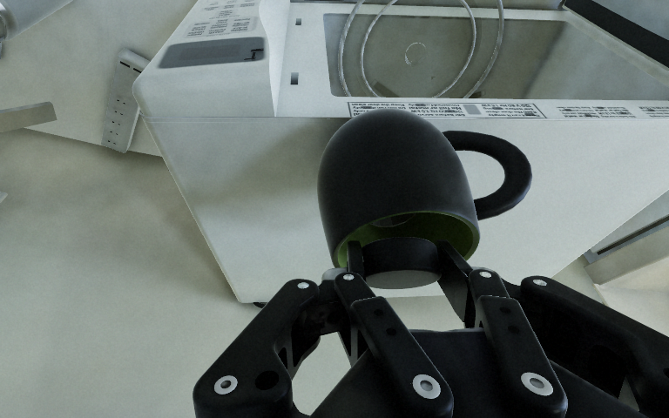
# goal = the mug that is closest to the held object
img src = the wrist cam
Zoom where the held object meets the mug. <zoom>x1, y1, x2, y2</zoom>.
<zoom>280, 70, 600, 390</zoom>
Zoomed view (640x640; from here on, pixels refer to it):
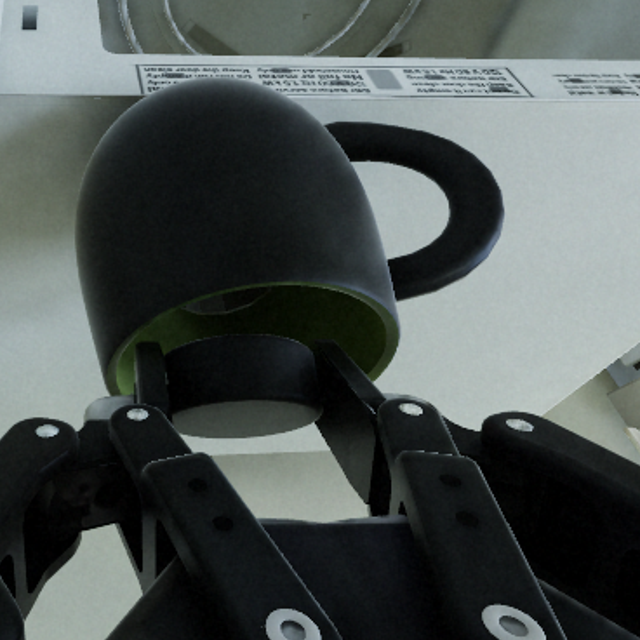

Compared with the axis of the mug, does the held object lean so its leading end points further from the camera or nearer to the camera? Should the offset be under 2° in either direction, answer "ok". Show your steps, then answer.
Leading end at [233, 361]
10 mm back along its center line: [236, 395]
If it were straight, that would be at [240, 392]
The difference has a component of 3.1 px further from the camera
At about 1.72 px/mm, that's 3.1 / 1.72 = 1.8 mm
Its tail end leans asin(1.8 / 10) = 10° that way, so its leading end points nearer to the camera
Answer: Nearer

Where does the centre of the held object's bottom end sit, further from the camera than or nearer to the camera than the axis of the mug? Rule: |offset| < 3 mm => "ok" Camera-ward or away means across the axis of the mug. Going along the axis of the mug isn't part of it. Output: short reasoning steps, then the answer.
Leading end at [233, 361], mug at [248, 371]
Gap along the axis ≈ 5.9 mm
Pushed straight in, it lands at [229, 343]
Its miss has a component of 30.8 px nearer to the camera
Scale that way ≈ 1.72 px/mm
Offset = 30.8 / 1.72 = 17.9 mm
Answer: Nearer

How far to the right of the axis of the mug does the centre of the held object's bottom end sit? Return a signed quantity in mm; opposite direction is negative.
-3.7

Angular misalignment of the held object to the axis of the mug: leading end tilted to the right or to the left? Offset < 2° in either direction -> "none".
Right
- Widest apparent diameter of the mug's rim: 277 px
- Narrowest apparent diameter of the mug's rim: 136 px
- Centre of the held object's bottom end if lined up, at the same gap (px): [252, 387]
